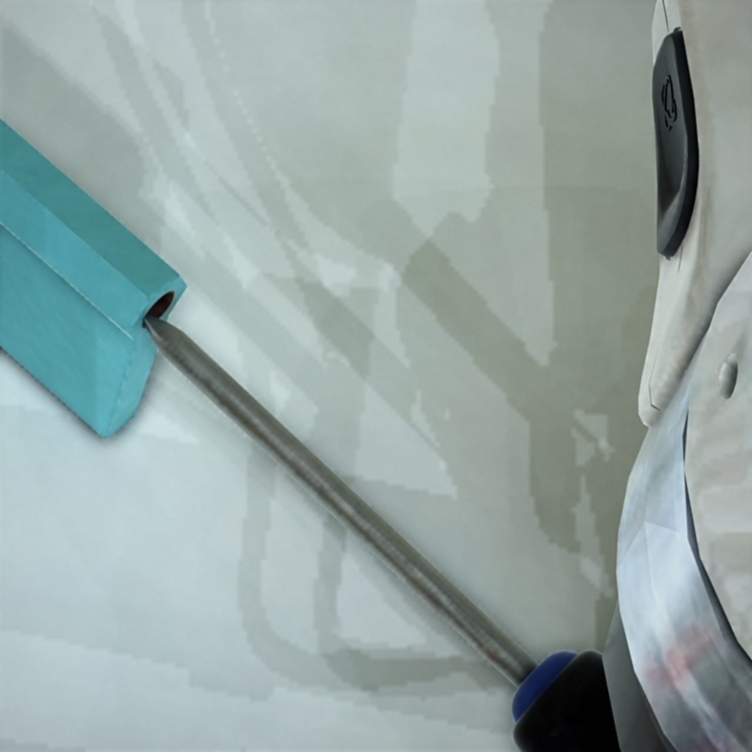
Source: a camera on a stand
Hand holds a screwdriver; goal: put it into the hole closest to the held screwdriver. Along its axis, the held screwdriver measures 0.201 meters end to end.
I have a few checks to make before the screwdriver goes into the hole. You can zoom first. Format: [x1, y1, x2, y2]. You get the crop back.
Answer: [80, 240, 250, 410]
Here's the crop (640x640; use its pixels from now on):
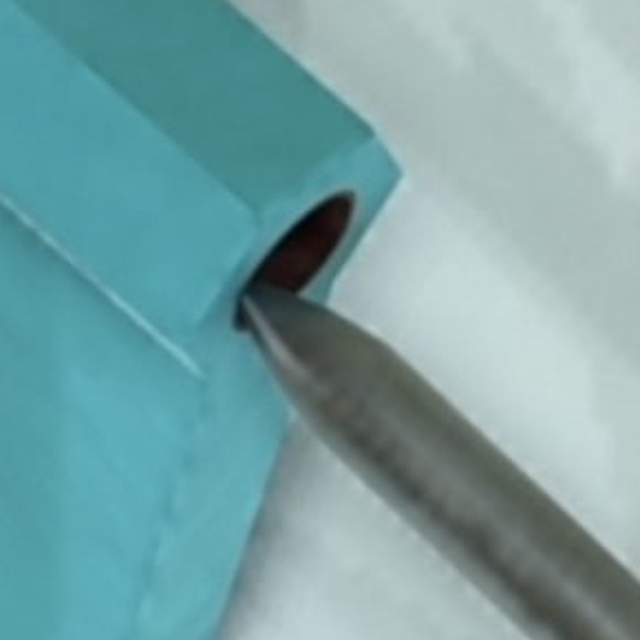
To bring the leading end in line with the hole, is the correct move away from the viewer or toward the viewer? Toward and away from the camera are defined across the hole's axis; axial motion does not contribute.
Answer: Away
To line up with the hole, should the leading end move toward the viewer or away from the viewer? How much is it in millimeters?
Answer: 4 mm away
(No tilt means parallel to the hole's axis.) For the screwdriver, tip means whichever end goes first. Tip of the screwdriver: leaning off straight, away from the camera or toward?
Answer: Toward
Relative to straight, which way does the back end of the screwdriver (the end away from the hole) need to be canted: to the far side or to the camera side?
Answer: Camera side
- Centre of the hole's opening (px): [294, 261]
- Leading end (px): [246, 291]
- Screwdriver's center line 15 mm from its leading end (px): [455, 484]
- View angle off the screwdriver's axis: 78 degrees
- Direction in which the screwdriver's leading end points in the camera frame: [-0.73, -0.66, 0.15]
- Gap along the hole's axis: 0 mm
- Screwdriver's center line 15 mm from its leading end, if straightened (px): [455, 476]
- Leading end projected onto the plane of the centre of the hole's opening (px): [241, 287]
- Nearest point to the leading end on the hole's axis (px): [298, 264]
